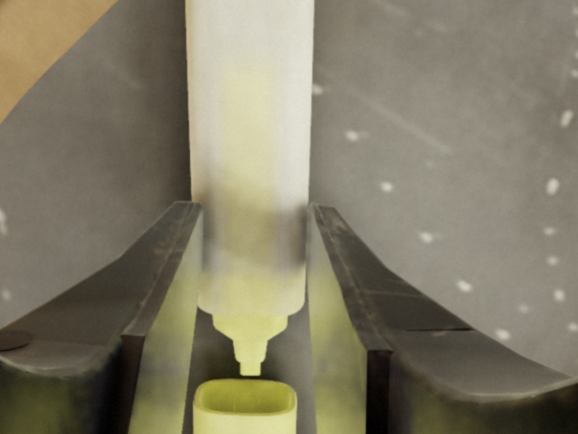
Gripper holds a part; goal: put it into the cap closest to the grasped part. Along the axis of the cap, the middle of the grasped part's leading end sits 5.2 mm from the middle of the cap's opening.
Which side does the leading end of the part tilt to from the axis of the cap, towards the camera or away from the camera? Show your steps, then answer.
If it were straight, the part would be seen about 61° from end-on
It's seen about 46° from end-on
Its rear end leans 61 - 46 = 15° towards the camera, so its leading end points away from the camera
So: away
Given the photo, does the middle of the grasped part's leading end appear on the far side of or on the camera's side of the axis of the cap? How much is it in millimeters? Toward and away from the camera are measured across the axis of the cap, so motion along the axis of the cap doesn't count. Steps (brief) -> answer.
Leading end at [250, 373], cap at [245, 396]
Gap along the axis ≈ 5.2 mm
Pushed straight in, it lands at [250, 394]
Its miss has a component of 2.1 px away from the camera
Scale that way ≈ 2.32 px/mm
Offset = 2.1 / 2.32 = 0.9 mm
So: far side, 0.9 mm
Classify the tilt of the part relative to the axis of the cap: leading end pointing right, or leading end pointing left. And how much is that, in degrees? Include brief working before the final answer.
Leading end at [250, 373]
50 mm back along its center line: [250, 186]
If it were straight, that would be at [252, 162]
The difference has a component of 2.5 px left
At about 4.74 px/mm, that's 2.5 / 4.74 = 0.5 mm
Its rear end leans asin(0.5 / 50) = 1° that way, so its leading end points right
So: right, 1 degree
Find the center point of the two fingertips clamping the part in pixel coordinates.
[250, 197]
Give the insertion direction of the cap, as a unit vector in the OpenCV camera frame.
[-0.01, 0.99, 0.16]
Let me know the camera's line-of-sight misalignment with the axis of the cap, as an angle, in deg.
60 degrees
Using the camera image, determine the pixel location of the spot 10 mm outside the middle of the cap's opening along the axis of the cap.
[245, 356]
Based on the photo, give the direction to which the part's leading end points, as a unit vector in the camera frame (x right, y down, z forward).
[0.00, 0.91, 0.42]
